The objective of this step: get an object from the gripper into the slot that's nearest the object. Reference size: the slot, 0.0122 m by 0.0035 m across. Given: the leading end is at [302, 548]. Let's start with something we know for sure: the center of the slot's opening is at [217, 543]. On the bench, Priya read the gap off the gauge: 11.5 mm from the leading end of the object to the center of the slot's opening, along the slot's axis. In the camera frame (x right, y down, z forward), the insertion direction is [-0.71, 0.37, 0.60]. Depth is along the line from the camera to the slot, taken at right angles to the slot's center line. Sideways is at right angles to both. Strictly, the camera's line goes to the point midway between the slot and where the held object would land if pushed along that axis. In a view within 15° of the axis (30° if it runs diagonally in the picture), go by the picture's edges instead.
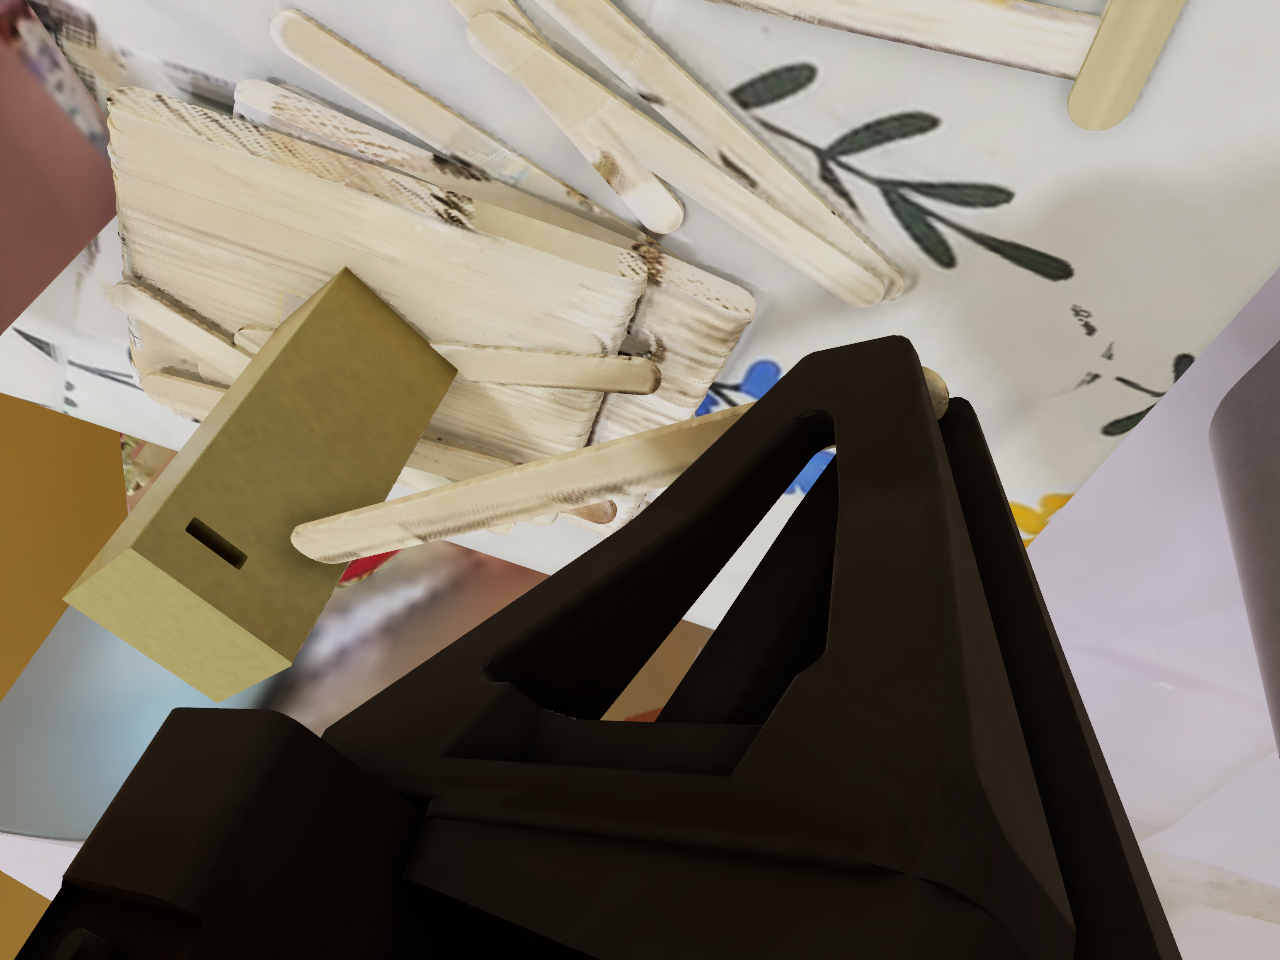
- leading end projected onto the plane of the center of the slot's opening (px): [270, 568]
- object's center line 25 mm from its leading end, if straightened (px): [379, 500]
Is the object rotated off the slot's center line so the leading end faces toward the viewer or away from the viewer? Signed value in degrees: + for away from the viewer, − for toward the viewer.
0
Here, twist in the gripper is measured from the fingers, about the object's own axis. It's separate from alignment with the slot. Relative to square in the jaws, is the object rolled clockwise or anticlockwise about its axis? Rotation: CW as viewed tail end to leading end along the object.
anticlockwise
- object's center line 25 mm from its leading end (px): [395, 525]
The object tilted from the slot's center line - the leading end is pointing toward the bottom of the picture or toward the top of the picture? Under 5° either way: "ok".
up
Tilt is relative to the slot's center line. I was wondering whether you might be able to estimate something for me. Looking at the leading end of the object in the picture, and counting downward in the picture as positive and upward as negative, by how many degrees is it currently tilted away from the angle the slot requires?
-12°
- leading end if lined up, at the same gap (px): [248, 522]
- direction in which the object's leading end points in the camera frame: [-0.81, 0.20, 0.55]
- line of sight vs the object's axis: 39°
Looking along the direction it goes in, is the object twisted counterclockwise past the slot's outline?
Yes.
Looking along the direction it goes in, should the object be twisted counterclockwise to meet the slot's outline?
No.
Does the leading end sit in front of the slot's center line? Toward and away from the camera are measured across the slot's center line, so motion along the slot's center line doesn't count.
no
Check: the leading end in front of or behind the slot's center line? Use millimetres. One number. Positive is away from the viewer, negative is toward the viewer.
6.1
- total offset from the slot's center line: 11.0 mm
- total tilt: 12°
